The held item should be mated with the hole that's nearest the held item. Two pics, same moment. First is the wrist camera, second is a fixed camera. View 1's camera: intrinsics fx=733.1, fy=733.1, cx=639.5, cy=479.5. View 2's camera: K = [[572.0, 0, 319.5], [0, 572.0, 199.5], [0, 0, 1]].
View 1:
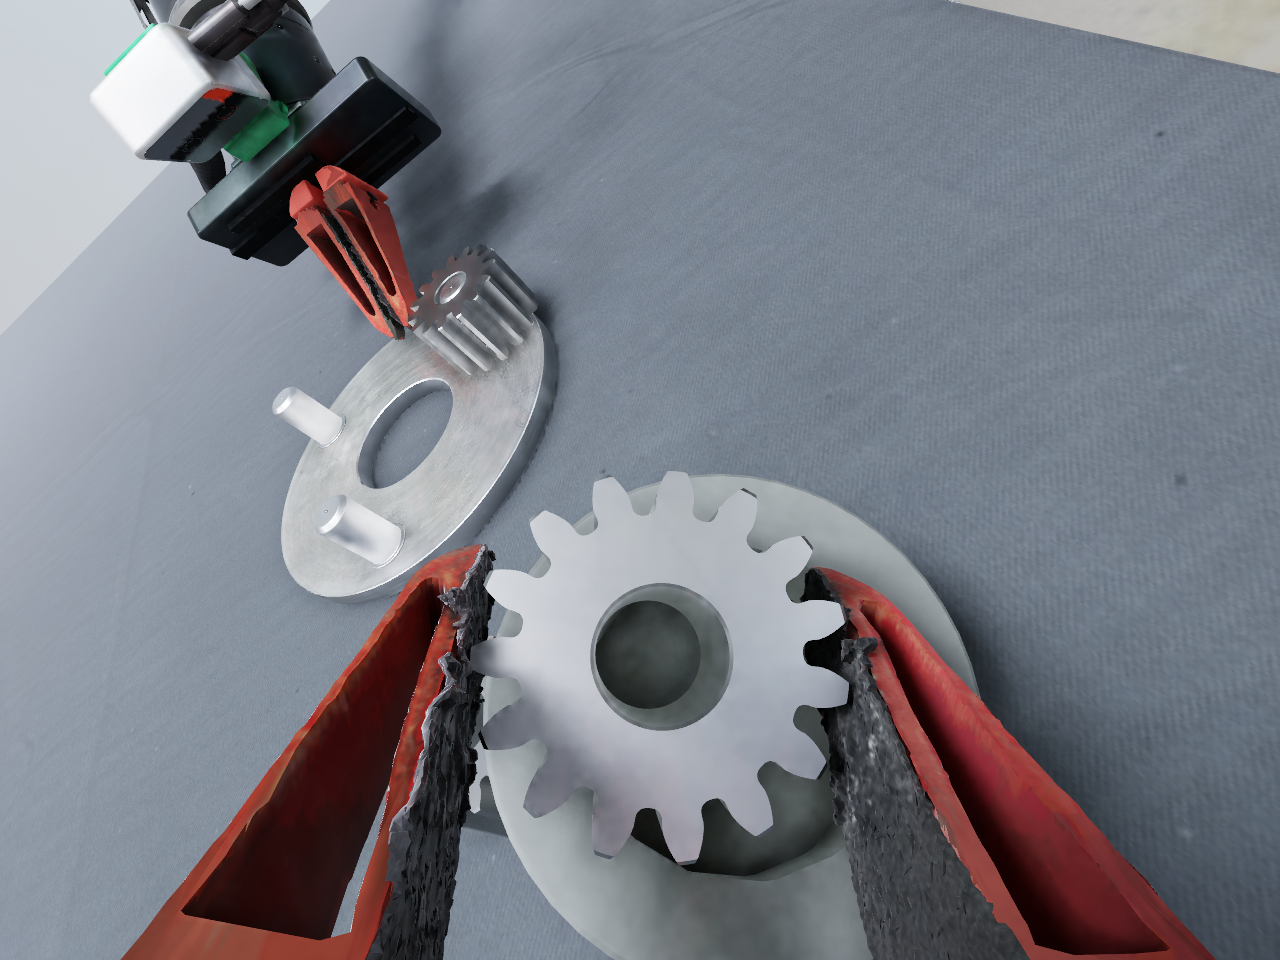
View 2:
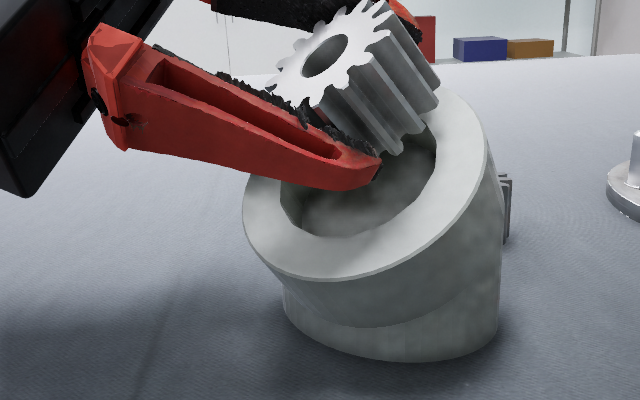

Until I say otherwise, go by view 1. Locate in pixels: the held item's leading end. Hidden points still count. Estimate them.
[647, 653]
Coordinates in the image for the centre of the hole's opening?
[736, 696]
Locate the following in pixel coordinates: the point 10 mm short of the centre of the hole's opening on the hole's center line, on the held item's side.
[748, 683]
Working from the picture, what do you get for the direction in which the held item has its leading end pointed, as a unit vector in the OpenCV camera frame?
[-0.05, 0.22, 0.97]
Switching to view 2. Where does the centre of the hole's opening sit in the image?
[354, 167]
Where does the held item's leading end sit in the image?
[374, 119]
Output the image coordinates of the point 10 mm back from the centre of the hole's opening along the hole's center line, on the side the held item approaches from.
[341, 144]
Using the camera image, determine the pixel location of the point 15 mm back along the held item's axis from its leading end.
[345, 82]
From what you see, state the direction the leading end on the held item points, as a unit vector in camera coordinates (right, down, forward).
[0.59, 0.58, 0.56]
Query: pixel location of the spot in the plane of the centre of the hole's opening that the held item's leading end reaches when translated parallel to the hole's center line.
[381, 132]
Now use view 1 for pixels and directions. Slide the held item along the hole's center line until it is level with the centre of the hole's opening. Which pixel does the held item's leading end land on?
[645, 662]
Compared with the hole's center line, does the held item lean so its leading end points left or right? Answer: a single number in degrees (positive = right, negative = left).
0
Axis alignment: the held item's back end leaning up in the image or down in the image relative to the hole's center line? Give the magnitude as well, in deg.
13° down
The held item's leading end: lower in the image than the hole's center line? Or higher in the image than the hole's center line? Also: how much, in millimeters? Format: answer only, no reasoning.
4.9 mm higher
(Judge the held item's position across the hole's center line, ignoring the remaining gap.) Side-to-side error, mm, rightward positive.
-13.4 mm
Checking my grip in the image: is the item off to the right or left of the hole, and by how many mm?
Left, 13.4 mm
